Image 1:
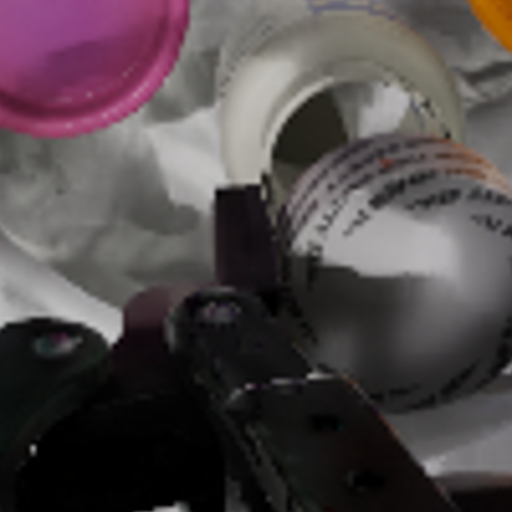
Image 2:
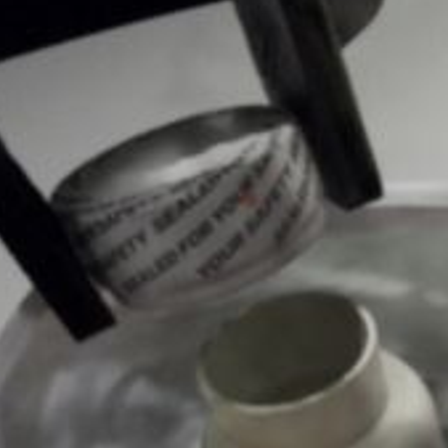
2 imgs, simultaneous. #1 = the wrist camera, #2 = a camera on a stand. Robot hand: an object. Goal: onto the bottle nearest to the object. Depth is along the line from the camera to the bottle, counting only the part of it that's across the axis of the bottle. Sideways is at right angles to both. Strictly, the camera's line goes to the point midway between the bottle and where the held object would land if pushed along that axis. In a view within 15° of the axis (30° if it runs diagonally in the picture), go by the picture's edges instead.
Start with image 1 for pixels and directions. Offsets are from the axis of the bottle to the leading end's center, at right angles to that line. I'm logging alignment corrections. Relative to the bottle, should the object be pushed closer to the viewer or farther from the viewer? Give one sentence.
It should be pushed closer to the viewer.

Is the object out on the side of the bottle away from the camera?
Yes

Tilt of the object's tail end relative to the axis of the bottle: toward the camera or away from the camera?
Away

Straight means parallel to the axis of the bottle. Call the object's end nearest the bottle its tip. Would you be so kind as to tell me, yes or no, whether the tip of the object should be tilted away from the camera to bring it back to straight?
Yes
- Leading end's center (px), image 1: [393, 241]
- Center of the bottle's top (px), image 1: [359, 169]
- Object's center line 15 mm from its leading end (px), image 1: [411, 293]
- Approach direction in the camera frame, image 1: [0.00, -0.30, 0.95]
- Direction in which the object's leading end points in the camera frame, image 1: [-0.03, -0.45, 0.89]
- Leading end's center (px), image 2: [220, 250]
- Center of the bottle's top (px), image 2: [285, 346]
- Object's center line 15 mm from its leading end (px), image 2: [179, 167]
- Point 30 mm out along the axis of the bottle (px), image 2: [228, 202]
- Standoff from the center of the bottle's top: 19.3 mm
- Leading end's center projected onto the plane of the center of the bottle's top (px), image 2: [257, 337]
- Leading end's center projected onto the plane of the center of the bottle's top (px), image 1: [375, 203]
